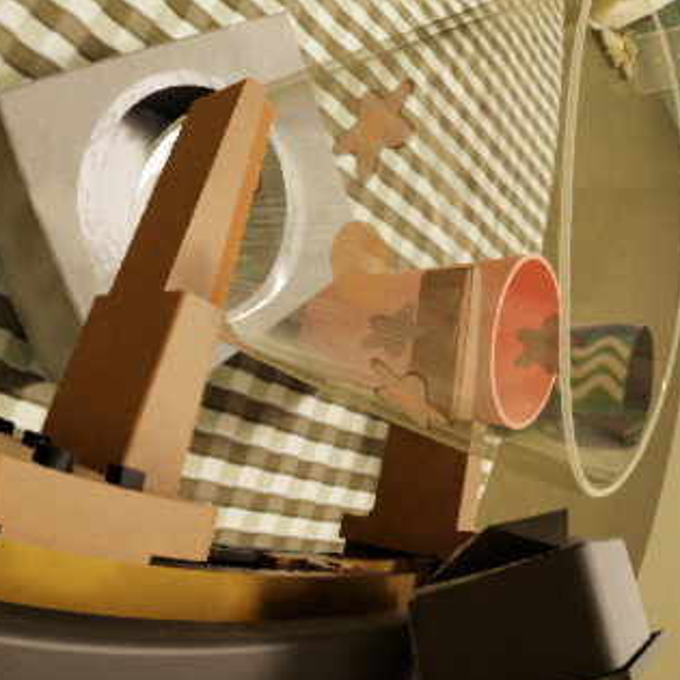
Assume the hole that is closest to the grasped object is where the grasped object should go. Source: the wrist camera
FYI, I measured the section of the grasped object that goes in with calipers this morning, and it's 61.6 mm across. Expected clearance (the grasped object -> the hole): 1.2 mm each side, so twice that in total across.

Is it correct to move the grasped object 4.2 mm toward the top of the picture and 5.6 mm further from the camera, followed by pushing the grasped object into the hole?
Not yet. Swing the grasped object's back end 4° toward the top of the picture, pivoting on its leading end. Then make that move, and push it straight in.
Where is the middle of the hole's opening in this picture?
[200, 202]
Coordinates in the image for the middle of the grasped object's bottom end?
[223, 217]
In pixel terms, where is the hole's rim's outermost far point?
[287, 197]
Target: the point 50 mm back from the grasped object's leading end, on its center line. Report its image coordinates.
[391, 226]
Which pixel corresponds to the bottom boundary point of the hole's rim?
[208, 319]
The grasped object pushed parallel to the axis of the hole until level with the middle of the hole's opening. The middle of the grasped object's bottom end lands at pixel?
[184, 218]
